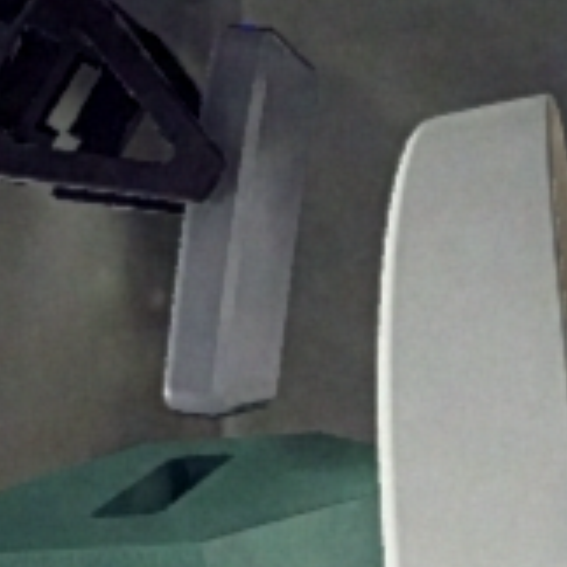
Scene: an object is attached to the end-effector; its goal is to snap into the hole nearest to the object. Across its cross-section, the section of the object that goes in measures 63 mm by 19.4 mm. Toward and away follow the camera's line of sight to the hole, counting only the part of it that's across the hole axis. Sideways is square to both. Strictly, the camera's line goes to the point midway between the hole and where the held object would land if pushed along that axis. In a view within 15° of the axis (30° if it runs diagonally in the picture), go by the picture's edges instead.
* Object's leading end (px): (222, 410)
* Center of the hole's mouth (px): (166, 482)
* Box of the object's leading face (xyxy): [170, 403, 268, 420]
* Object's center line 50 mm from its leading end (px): (240, 254)
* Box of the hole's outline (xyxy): [83, 452, 238, 518]
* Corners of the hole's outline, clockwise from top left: (83, 518), (171, 457), (238, 452), (159, 514)
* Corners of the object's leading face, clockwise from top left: (170, 414), (226, 403), (268, 408), (217, 420)
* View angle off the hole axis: 77°
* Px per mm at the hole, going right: 3.2
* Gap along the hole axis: 16.4 mm
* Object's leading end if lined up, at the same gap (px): (158, 430)
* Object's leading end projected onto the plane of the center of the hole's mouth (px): (228, 460)
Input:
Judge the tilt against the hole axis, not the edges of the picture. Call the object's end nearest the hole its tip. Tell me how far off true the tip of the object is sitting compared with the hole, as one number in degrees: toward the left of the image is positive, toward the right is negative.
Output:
13°
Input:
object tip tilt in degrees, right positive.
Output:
-13
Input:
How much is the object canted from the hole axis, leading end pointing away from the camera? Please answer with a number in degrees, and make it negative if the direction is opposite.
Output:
-4
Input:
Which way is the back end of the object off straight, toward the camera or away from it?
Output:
Away from the camera, by 4°.
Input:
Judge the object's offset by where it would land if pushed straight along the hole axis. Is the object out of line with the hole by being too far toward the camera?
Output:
No
